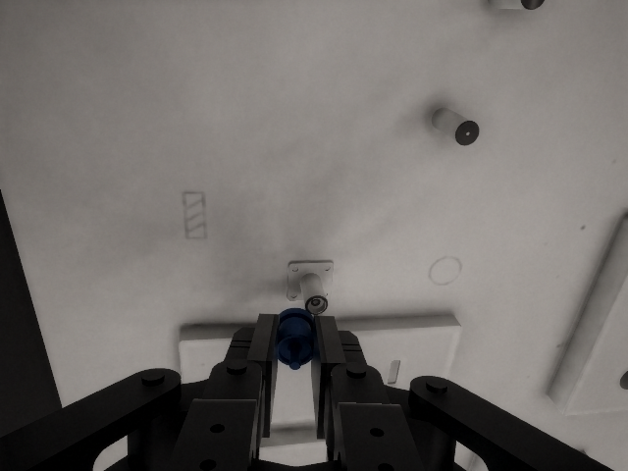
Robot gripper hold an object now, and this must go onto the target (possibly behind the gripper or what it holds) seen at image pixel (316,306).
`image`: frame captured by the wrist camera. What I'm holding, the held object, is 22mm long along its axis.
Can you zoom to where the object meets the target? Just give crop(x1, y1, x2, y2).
crop(230, 260, 370, 400)
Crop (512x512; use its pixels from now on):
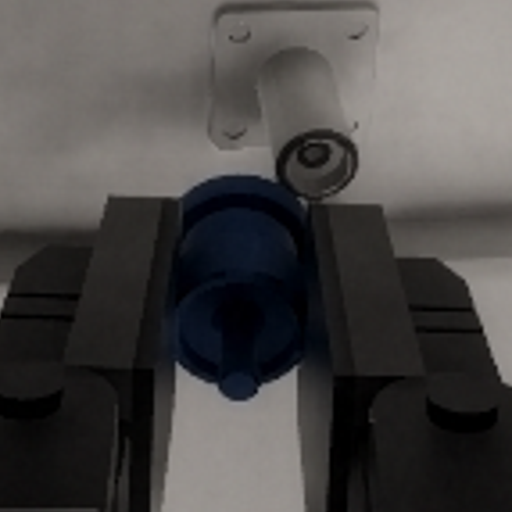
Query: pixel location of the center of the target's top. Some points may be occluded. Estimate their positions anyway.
[317, 167]
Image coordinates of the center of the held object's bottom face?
[239, 232]
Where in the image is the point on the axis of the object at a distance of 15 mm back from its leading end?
[236, 331]
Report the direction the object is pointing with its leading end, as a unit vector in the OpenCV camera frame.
[-0.02, -0.41, 0.91]
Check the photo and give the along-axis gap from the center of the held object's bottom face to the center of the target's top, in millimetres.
2
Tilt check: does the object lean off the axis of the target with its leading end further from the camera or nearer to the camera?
further
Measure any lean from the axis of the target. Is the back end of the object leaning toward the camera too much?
Yes
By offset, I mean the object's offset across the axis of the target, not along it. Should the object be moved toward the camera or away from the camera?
toward the camera
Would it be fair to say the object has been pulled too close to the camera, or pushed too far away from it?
pushed
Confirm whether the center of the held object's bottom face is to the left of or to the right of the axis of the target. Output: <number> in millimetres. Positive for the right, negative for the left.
-9
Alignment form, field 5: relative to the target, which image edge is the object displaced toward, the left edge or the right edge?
Left edge
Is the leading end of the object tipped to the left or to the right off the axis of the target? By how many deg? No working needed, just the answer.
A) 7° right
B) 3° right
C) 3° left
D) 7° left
A
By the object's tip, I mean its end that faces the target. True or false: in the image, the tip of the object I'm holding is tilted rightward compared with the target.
True
